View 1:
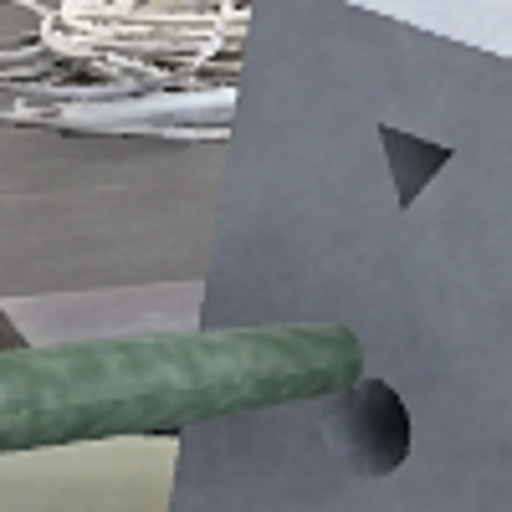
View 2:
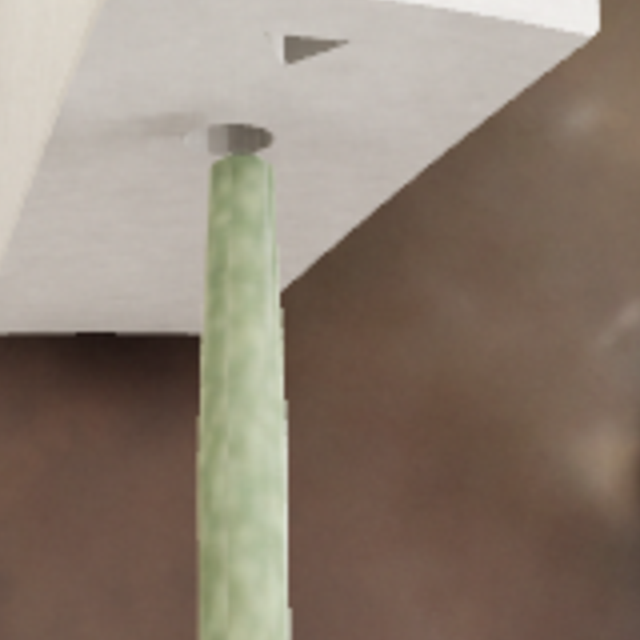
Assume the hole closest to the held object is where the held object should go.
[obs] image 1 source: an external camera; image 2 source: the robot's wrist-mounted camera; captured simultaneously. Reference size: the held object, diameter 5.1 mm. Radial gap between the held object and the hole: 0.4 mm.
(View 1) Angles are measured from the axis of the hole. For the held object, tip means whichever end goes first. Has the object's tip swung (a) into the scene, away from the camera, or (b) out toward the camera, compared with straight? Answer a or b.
a
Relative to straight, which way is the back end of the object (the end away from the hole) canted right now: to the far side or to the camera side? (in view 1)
Camera side
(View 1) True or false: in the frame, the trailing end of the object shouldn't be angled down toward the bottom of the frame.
False
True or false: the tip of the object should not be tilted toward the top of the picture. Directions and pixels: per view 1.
False
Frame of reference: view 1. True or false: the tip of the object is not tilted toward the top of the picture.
True
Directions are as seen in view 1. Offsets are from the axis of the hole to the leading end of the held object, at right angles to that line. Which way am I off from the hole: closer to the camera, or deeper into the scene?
Closer to the camera.
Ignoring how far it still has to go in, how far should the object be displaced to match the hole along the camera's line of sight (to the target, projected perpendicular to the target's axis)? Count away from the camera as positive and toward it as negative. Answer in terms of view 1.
+2.4 mm
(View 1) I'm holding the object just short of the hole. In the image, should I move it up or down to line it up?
down
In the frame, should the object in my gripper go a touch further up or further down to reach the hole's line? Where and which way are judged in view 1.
down
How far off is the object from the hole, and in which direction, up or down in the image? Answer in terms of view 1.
4.0 mm up
